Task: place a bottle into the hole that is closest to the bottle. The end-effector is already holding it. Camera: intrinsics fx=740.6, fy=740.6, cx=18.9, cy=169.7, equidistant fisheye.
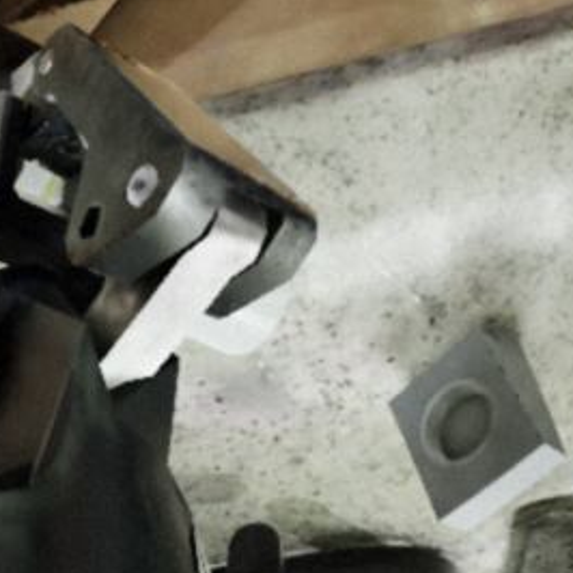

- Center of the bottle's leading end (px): (252, 308)
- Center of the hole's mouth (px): (457, 422)
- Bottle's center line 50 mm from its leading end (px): (134, 242)
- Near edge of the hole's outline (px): (485, 437)
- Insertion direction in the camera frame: [0.83, 0.47, 0.30]
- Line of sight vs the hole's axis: 33.2°
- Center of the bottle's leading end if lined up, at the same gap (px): (229, 295)
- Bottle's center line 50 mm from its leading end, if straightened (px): (134, 242)
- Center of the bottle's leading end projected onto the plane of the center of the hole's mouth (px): (479, 434)
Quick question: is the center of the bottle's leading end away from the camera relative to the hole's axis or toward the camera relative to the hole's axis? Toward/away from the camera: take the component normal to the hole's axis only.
Toward
